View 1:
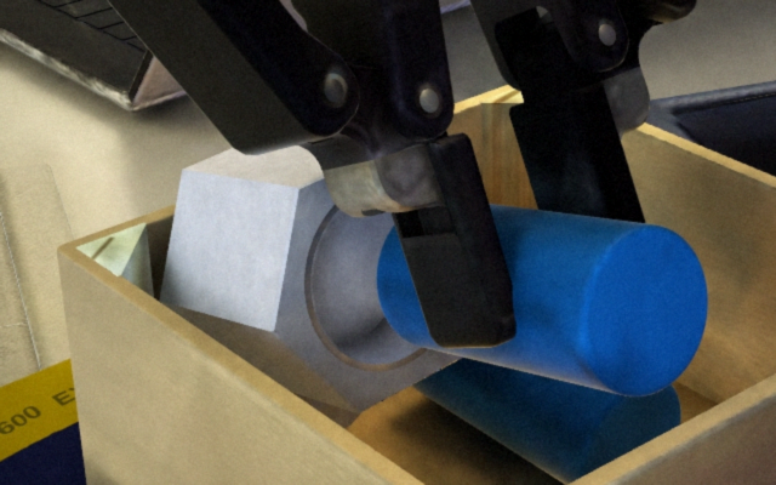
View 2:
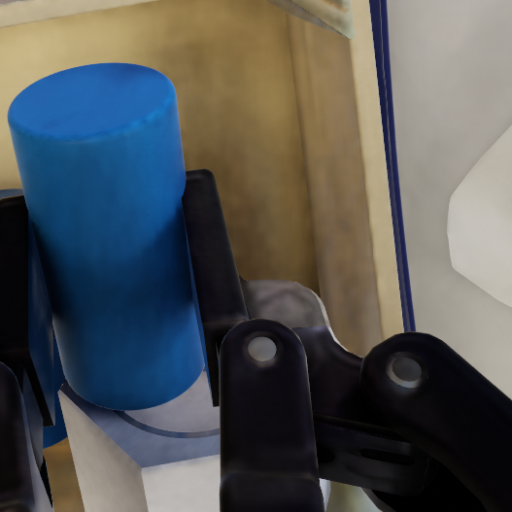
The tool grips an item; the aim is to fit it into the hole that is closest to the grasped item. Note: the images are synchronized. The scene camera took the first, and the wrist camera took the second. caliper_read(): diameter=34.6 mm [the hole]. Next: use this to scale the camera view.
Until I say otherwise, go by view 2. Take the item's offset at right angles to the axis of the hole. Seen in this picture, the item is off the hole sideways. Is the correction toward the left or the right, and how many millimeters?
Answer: Toward the right, 10.8 mm

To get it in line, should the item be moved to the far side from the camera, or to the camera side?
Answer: To the camera side, 3.0 mm.

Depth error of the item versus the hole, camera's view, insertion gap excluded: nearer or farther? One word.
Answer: farther
